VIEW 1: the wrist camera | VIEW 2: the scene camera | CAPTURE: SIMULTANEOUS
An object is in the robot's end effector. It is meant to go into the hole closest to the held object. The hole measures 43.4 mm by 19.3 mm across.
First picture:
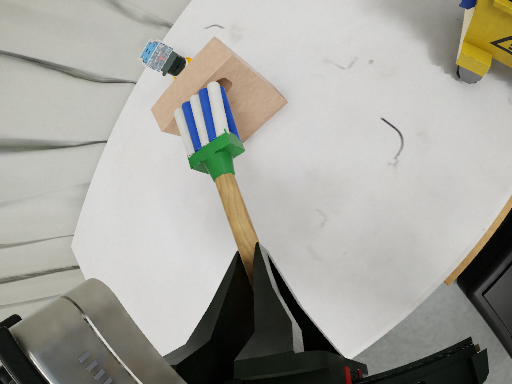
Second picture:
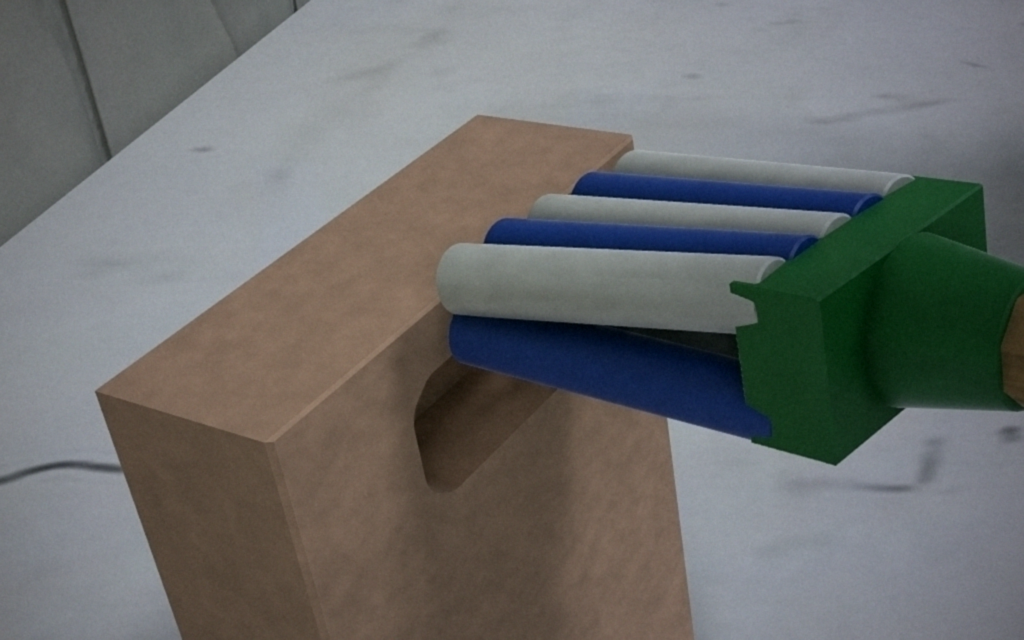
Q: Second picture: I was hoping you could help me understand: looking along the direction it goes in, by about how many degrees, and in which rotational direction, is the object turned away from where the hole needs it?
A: 4° clockwise
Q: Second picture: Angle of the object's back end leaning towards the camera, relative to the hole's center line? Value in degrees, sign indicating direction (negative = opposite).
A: 11
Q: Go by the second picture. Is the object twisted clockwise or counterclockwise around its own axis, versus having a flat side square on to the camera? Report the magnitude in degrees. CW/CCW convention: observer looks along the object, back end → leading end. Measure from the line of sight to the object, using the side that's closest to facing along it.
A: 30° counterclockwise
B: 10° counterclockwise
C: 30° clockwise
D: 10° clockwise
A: A
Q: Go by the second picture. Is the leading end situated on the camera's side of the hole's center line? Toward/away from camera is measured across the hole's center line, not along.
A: yes
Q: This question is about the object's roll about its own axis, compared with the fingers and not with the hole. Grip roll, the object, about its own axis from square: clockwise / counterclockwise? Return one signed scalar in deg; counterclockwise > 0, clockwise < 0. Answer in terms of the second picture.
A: -1
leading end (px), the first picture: [198, 100]
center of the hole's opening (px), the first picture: [210, 98]
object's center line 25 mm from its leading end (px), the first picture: [206, 125]
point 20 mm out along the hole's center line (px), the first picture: [221, 114]
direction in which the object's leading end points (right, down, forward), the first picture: [-0.35, -0.88, 0.31]
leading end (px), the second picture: [551, 251]
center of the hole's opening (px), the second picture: [510, 369]
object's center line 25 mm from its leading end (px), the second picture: [702, 280]
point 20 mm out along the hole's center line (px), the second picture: [632, 399]
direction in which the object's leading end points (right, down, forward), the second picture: [-0.70, -0.17, 0.69]
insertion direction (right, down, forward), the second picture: [-0.82, -0.18, 0.54]
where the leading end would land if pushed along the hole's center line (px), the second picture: [481, 238]
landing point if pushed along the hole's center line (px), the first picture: [192, 91]
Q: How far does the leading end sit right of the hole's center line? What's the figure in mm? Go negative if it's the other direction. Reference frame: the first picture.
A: -8.6
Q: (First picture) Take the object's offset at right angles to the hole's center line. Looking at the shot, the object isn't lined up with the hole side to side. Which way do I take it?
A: Right
